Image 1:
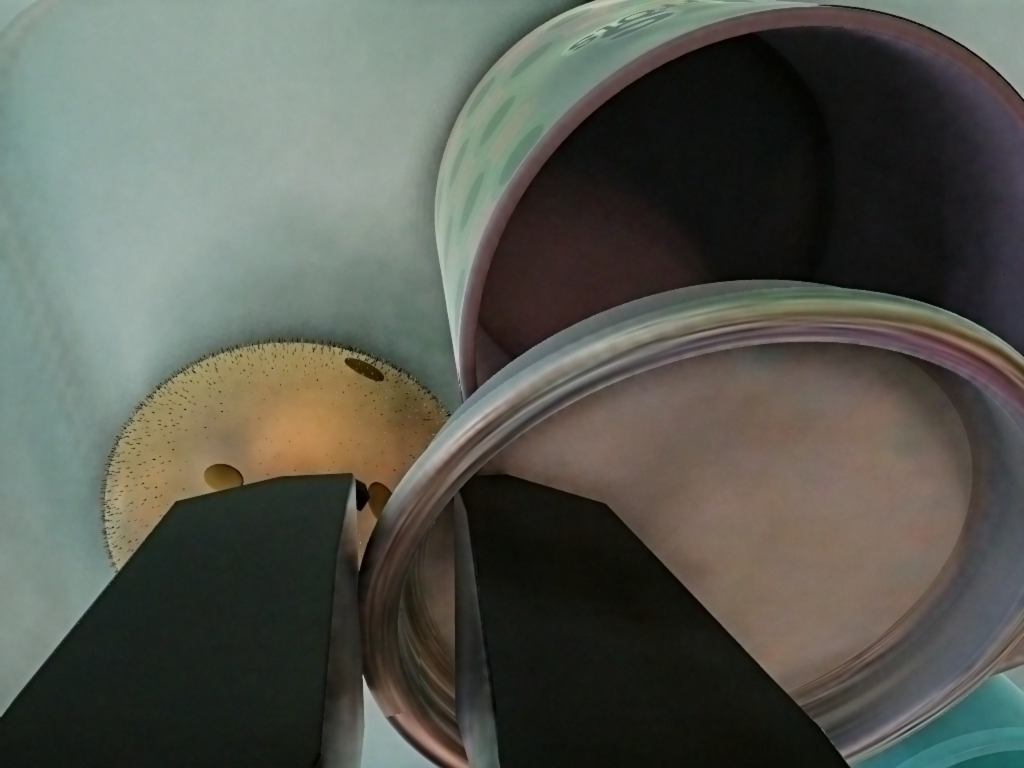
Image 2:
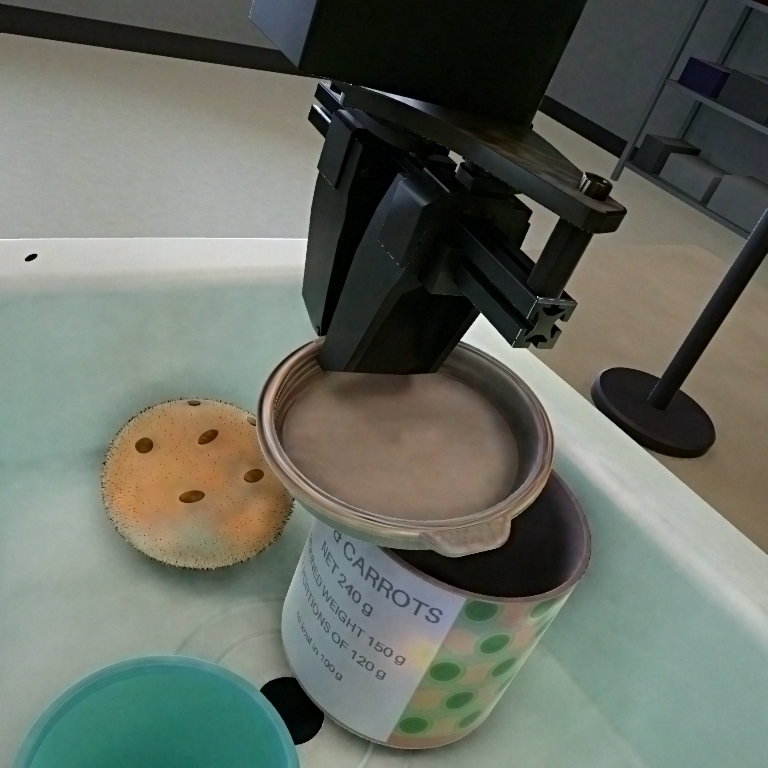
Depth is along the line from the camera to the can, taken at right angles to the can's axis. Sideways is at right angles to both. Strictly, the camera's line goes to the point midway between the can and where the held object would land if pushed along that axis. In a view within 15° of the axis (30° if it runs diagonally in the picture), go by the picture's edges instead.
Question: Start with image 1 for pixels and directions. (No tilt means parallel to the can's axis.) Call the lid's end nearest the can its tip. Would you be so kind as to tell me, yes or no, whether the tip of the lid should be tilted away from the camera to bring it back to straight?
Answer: Yes

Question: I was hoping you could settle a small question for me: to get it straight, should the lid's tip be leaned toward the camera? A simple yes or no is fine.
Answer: No

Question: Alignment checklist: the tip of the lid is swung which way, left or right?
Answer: right

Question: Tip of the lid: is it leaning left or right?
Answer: Right.

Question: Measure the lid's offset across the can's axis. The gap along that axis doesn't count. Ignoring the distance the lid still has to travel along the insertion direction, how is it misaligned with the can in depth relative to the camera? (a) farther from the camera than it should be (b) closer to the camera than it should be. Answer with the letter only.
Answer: a

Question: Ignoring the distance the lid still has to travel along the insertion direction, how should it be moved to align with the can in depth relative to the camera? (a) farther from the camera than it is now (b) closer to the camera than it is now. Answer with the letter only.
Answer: b

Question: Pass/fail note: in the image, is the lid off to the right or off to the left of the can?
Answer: Off to the left

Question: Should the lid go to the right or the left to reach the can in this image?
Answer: The right
